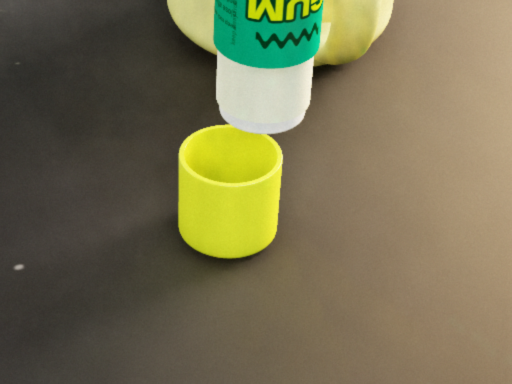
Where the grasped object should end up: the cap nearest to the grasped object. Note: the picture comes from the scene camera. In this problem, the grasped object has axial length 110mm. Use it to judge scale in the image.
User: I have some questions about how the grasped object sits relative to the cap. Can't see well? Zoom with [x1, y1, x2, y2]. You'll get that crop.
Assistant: [120, 0, 360, 240]
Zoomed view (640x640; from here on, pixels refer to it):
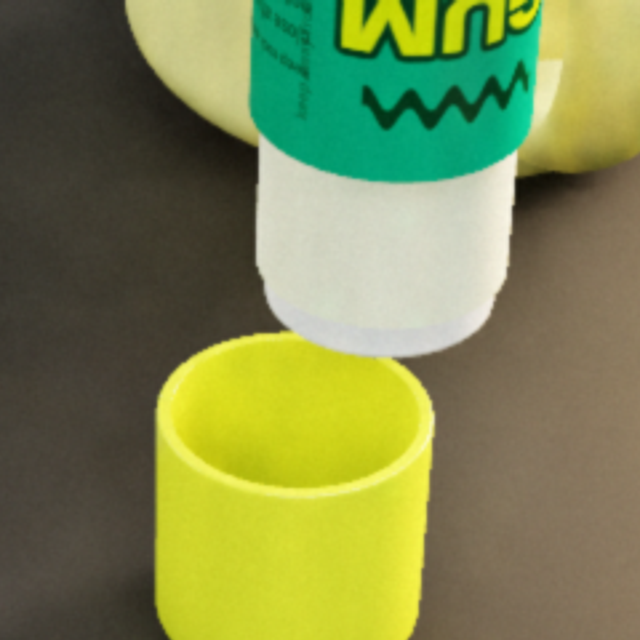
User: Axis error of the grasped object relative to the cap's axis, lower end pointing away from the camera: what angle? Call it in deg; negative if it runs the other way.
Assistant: -1
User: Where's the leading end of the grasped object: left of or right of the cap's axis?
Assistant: Right
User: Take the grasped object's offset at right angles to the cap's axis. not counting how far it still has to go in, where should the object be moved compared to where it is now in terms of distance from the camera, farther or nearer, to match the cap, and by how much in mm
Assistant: nearer, 1.0 mm
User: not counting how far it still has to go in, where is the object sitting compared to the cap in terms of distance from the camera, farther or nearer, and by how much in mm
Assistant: farther, 1.0 mm
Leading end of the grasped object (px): (379, 296)
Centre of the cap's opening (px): (295, 411)
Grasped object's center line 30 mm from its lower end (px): (394, 54)
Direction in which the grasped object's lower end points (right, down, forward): [-0.05, 0.80, 0.60]
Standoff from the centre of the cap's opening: 15.3 mm
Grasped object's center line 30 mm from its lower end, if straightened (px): (393, 56)
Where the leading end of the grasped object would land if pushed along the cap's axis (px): (372, 410)
